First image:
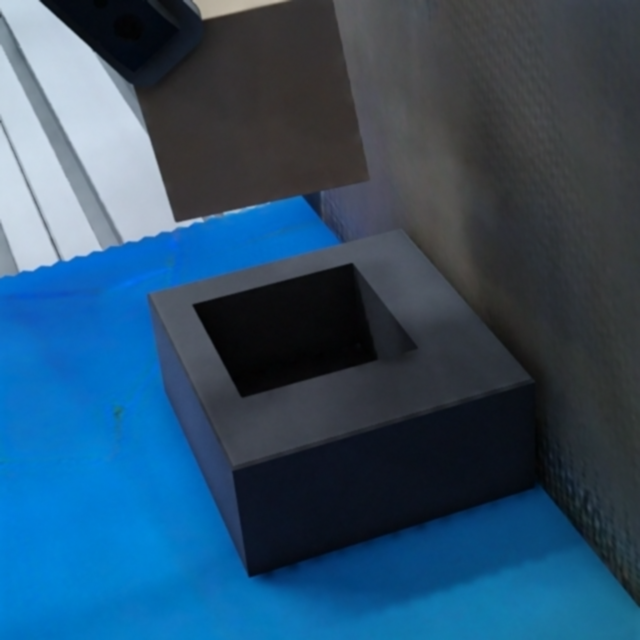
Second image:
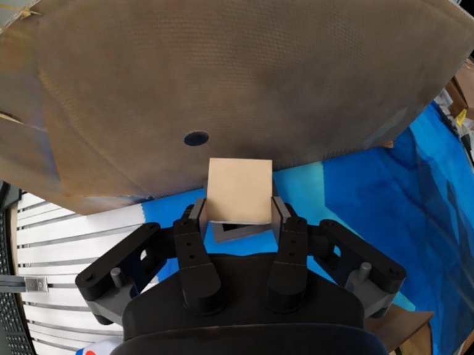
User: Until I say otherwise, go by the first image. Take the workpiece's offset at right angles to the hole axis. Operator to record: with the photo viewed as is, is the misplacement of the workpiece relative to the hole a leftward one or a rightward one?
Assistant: Leftward
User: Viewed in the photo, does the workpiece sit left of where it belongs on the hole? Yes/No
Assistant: Yes
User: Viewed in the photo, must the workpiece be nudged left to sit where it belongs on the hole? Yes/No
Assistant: No
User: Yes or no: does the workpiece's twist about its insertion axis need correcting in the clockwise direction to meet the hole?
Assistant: No
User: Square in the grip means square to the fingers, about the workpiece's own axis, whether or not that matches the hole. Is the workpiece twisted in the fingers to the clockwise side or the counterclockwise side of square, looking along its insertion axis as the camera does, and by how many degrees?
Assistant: the clockwise side, 3 degrees
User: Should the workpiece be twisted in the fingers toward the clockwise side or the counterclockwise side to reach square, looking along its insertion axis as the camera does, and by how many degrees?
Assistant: the counterclockwise side, 3 degrees
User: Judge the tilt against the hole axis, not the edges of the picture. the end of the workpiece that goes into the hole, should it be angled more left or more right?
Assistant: left
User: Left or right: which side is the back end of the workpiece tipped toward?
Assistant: Left
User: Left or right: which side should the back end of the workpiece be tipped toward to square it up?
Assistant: Right
